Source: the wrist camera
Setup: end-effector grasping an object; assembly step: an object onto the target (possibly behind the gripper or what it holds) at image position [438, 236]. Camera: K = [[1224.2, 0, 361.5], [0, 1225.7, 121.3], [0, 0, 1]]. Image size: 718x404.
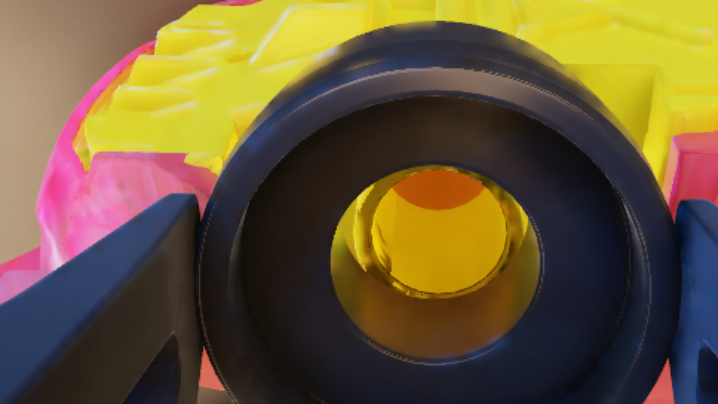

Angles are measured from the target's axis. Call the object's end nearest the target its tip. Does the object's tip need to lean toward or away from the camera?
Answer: It needs to lean toward the camera.
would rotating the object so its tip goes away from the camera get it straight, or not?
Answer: no
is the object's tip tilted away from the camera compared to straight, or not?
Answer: yes
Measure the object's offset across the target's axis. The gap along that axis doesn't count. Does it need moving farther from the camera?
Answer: Yes.
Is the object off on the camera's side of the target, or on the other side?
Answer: the camera's side
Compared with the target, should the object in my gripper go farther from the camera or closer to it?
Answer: It should go farther from the camera.
